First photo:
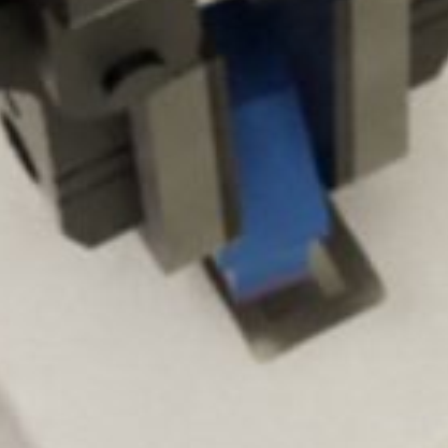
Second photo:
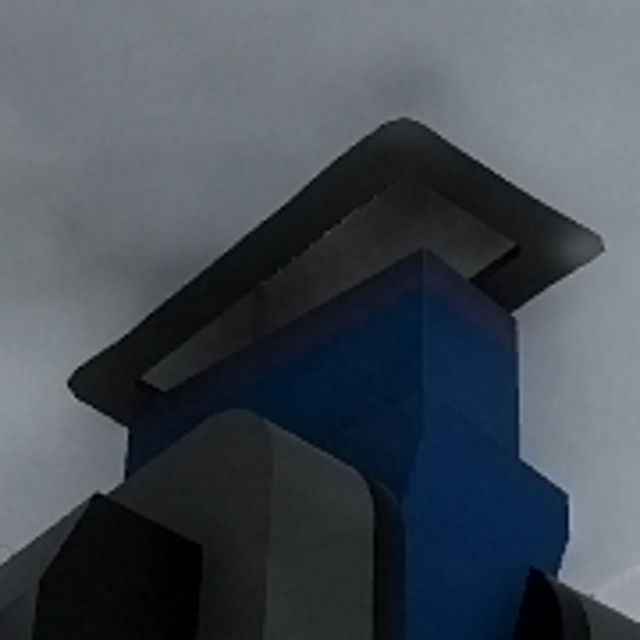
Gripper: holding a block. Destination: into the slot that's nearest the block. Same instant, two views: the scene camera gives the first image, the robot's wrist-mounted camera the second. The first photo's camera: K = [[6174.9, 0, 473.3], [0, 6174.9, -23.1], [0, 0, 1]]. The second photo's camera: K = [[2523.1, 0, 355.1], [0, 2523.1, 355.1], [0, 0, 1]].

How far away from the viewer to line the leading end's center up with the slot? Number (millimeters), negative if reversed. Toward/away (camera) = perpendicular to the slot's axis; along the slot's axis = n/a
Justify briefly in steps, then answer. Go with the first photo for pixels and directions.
The first photo: leading end at (234, 199), slot at (256, 213)
The second photo: leading end at (319, 366), slot at (321, 320)
Let g be the gap along the axis, d the offset away from the first photo's camera, and s the offset to the right in the first photo
s ≈ -1.7 mm
In the first photo it looks 1.3 mm out along the axis: 0.42 g + 0.91 d = 1.3
In the second photo it looks 2.2 mm out along the axis: 0.75 g + 0.29 d - 0.6 s = 2.2
Solving: g = 1.2 mm, d = 0.9 mm
=> -0.9
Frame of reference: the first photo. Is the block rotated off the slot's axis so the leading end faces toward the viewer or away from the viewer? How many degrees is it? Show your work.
If it were straight, the block would be seen about 25° from end-on
It's seen about 27° from end-on
Its rear end leans 27 - 25 = 2° away from the viewer, so its leading end points toward the viewer
=> Toward, 2°
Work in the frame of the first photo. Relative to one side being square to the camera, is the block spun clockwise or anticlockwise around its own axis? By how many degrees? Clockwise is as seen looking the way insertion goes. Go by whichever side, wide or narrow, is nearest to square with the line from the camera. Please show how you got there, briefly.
Across its leading end, its midline runs from (197, 212) to (271, 185)
Square to the camera, that would run from (195, 202) to (273, 195)
So it's rolled about 16° anticlockwise
=> Anticlockwise, 16°
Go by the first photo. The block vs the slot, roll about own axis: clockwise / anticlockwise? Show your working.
Across its leading end, its midline runs from (197, 212) to (271, 185)
Matched to the slot, that would run from (199, 216) to (269, 182)
So it's rolled about 7° clockwise
=> Clockwise
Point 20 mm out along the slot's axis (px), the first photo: (249, 108)
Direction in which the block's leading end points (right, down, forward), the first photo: [0.01, 0.48, 0.88]
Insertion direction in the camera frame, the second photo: [0.01, -0.76, 0.65]
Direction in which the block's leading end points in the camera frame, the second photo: [0.03, -0.77, 0.64]
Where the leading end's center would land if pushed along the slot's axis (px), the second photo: (319, 347)
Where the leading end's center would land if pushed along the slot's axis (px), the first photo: (235, 205)
